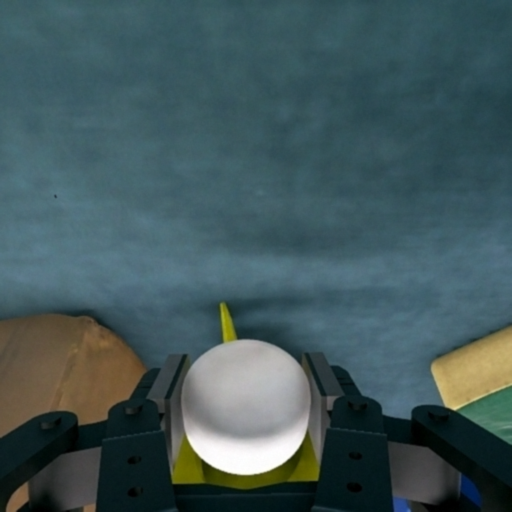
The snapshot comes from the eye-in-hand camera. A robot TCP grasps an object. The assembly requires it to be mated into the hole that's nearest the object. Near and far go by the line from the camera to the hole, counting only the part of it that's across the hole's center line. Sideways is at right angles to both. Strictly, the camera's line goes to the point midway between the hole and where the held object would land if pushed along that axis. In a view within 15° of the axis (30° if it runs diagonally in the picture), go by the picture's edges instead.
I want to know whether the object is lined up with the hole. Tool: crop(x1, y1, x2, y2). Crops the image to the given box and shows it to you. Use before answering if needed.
crop(140, 252, 400, 512)
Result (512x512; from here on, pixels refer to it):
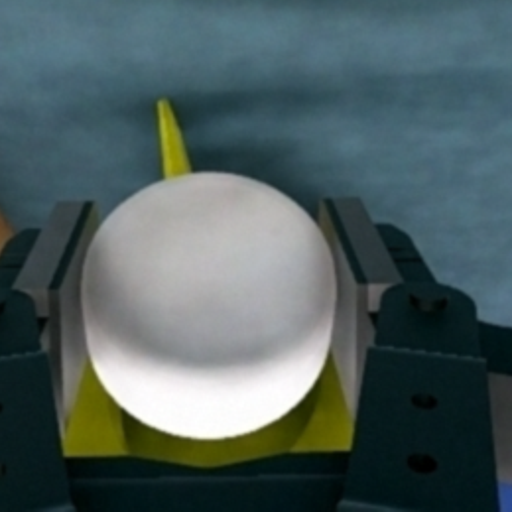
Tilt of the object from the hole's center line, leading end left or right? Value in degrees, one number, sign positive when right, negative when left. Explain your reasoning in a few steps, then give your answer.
Leading end at (208, 315)
10 mm back along its center line: (209, 280)
If it were straight, that would be at (194, 285)
The difference has a component of 15.1 px right
At about 6.29 px/mm, that's 15.1 / 6.29 = 2.4 mm
Its rear end leans asin(2.4 / 10) = 14° that way, so its leading end points left
So: -14
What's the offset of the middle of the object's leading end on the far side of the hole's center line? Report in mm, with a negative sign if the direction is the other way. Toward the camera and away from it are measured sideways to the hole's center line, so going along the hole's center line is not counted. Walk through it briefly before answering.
Leading end at (208, 315), hole at (212, 370)
Gap along the axis ≈ 24.9 mm
Pushed straight in, it lands at (239, 378)
Its miss has a component of 20.9 px to the near side
Scale that way ≈ 5.02 px/mm
Offset = 20.9 / 5.02 = 4.2 mm
So: -4.2
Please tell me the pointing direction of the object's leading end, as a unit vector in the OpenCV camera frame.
[-0.02, 0.78, 0.62]
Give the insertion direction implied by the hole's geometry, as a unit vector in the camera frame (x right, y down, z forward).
[0.21, 0.72, 0.66]
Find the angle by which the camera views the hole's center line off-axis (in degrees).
27 deg
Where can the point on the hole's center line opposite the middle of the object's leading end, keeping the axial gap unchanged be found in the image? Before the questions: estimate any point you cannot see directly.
(179, 307)
